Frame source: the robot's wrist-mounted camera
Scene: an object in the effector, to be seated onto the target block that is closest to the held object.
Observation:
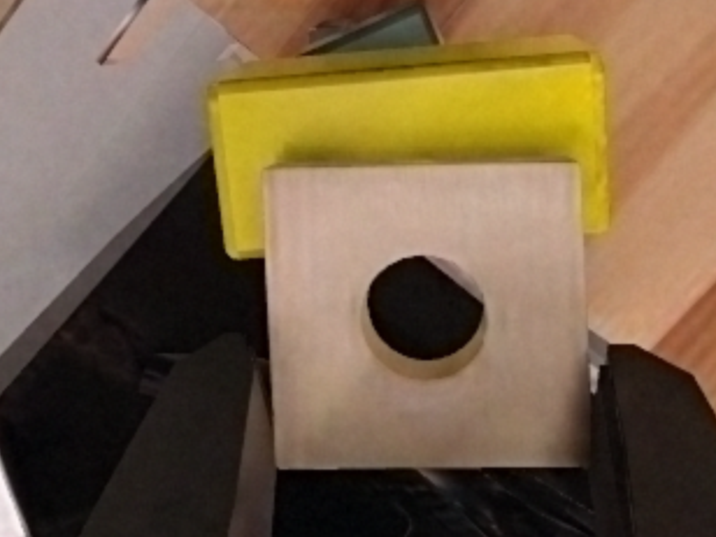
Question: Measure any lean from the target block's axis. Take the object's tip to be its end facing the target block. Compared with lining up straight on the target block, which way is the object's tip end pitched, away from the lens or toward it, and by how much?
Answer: Away from the lens, 9°
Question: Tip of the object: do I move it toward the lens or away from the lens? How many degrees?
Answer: Toward the lens, 9°
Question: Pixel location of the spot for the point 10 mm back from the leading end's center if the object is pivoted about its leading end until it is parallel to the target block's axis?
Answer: [426, 326]
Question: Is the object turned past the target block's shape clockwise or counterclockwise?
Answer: clockwise
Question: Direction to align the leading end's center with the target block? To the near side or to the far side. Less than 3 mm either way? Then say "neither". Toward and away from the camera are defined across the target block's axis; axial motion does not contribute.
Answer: near side
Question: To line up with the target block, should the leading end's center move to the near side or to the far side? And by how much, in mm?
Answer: 19.7 mm to the near side
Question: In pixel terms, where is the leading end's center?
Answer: [427, 299]
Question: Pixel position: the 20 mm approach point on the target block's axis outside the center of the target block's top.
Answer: [404, 193]
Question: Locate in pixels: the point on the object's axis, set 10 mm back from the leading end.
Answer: [425, 315]
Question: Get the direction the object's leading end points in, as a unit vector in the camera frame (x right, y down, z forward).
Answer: [0.08, -0.03, 1.00]
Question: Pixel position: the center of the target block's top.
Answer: [408, 159]
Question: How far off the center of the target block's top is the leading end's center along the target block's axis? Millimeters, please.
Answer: Can't tell exactly when looking along the axis: roughly 2 to 16 mm. A side view would settle it.
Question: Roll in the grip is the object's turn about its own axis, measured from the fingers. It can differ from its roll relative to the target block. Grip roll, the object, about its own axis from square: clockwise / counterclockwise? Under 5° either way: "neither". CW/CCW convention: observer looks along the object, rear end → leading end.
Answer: neither
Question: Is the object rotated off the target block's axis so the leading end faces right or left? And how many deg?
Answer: 2° right
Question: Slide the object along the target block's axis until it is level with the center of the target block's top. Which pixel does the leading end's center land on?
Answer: [427, 285]
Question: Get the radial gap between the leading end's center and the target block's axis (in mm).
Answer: 20.1
